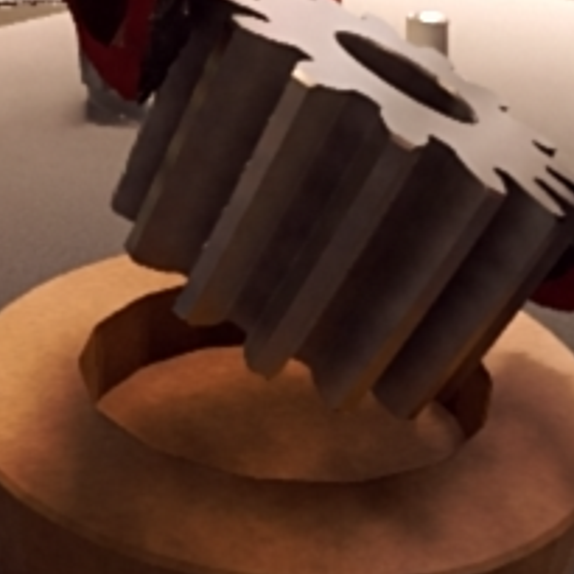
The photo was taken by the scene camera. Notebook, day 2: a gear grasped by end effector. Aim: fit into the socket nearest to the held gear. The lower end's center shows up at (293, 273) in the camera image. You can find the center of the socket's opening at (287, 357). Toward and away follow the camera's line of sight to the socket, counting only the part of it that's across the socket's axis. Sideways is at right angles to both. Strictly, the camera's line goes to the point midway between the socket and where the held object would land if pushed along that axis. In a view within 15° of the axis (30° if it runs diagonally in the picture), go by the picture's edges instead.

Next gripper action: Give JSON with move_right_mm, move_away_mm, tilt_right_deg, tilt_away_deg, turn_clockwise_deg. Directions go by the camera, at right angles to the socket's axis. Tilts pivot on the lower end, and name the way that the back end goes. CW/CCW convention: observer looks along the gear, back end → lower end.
{"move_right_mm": -0.1, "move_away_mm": 0.8, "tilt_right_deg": -25, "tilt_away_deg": 7, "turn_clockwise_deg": 0}
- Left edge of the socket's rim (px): (83, 342)
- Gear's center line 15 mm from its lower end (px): (359, 160)
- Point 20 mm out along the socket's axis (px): (294, 187)
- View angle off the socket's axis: 62°
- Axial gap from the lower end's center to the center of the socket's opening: 1.06 cm
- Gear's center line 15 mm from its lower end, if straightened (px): (296, 136)
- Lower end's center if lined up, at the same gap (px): (292, 270)
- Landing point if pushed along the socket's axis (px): (288, 361)
